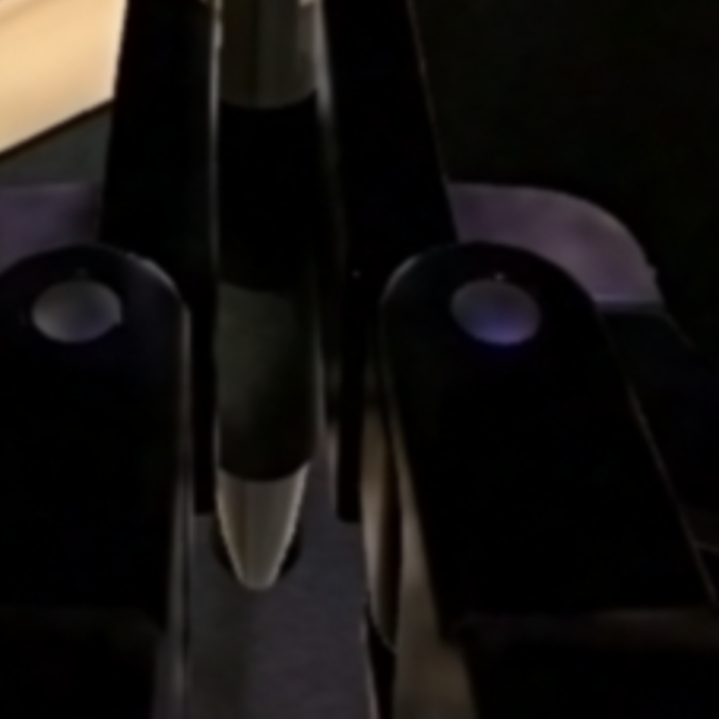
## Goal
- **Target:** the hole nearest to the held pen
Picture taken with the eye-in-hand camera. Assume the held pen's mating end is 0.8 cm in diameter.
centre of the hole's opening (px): (256, 535)
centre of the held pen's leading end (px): (257, 573)
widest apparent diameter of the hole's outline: 95 px
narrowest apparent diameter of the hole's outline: 88 px
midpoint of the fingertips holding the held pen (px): (262, 69)
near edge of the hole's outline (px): (255, 581)
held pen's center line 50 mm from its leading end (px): (263, 130)
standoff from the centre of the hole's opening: 7.0 mm
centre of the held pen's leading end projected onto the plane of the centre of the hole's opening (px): (256, 616)
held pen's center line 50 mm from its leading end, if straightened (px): (264, 184)
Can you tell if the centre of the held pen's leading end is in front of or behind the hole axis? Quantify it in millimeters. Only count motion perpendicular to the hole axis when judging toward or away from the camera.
in front, 8.4 mm
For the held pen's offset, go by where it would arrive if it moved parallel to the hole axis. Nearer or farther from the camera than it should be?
nearer
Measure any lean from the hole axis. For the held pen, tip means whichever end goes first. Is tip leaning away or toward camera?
toward
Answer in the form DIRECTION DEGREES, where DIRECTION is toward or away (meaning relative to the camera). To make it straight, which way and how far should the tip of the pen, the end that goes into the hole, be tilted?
away 7.7
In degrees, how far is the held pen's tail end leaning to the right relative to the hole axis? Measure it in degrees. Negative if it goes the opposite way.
-0.2
